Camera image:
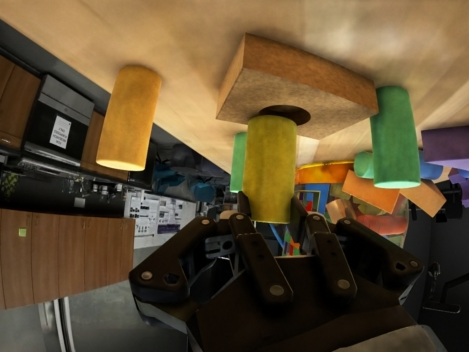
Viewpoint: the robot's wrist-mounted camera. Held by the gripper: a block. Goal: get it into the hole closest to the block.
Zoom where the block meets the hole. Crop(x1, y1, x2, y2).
crop(130, 50, 340, 260)
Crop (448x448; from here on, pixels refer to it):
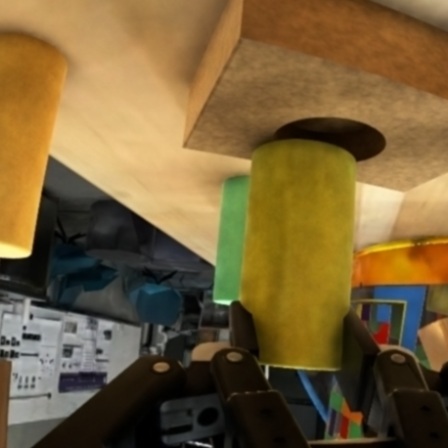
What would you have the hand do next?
Move the block 9 mm to the right and 10 mm nearer to the camera. Then push it straight in.
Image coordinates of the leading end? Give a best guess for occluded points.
(304, 158)
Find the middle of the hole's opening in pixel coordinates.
(329, 142)
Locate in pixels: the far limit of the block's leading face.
(304, 175)
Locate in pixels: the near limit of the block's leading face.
(303, 137)
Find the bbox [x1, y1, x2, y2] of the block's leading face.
[252, 138, 356, 175]
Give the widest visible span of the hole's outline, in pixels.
114 px
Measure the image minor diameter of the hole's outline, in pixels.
46 px
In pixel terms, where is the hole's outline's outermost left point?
(272, 140)
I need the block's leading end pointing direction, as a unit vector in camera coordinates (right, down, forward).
[0.10, -0.99, 0.13]
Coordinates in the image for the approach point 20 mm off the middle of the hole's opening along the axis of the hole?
(328, 197)
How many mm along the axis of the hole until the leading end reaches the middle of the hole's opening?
2 mm
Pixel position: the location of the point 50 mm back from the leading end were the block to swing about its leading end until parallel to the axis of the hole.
(297, 295)
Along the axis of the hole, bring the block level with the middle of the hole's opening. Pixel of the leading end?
(304, 152)
